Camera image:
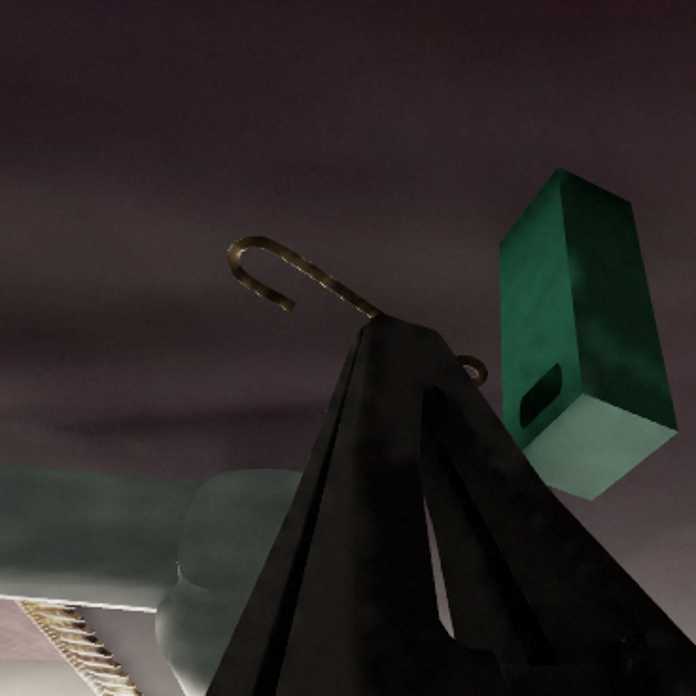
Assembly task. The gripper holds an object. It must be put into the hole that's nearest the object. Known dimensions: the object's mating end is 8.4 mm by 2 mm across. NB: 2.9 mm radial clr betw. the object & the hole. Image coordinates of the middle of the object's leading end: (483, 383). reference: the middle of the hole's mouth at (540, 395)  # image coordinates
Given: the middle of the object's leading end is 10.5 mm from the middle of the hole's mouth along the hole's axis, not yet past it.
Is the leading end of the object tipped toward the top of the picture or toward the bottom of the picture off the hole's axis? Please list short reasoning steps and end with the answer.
Leading end at (483, 383)
50 mm back along its center line: (243, 234)
If it were straight, that would be at (219, 281)
The difference has a component of 51.9 px toward the top of the picture
At about 6.16 px/mm, that's 51.9 / 6.16 = 8.4 mm
Its rear end leans asin(8.4 / 50) = 10° that way, so its leading end points toward the bottom of the picture
Answer: Down
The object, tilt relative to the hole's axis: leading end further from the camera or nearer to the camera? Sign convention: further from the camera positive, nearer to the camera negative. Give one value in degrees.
+3
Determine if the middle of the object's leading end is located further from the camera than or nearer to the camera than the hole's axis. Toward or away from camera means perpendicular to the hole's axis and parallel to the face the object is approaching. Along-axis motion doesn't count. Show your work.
Leading end at (483, 383), hole at (540, 395)
Gap along the axis ≈ 10.5 mm
Pushed straight in, it lands at (531, 402)
Its miss has a component of 5.0 px further from the camera
Scale that way ≈ 2.42 px/mm
Offset = 5.0 / 2.42 = 2.1 mm
Answer: Further
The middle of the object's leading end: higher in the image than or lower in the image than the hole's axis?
Lower
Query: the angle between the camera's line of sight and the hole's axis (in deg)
64 degrees
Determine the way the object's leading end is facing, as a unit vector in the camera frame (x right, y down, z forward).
[0.80, 0.50, 0.35]
